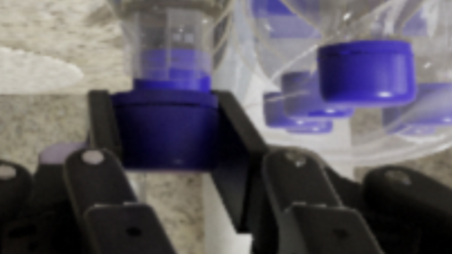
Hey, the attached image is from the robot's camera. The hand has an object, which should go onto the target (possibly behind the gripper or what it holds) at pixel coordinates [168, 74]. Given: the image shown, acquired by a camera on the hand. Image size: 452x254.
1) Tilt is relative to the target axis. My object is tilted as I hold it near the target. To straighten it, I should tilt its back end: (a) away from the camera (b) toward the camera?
a

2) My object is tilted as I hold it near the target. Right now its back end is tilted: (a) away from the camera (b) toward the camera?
b

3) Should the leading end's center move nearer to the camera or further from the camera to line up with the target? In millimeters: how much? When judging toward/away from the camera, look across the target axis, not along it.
Unclear from this view: somewhere between 3 mm nearer and 15 mm further. A closer look or another angle would help.

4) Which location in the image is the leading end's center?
[160, 98]

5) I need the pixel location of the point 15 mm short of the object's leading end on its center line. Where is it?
[162, 153]

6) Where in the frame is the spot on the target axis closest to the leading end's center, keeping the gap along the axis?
[168, 99]

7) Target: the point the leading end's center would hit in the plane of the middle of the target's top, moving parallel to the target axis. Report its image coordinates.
[160, 73]

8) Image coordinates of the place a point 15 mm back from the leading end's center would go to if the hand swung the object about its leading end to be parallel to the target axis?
[161, 153]

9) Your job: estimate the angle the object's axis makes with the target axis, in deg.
3
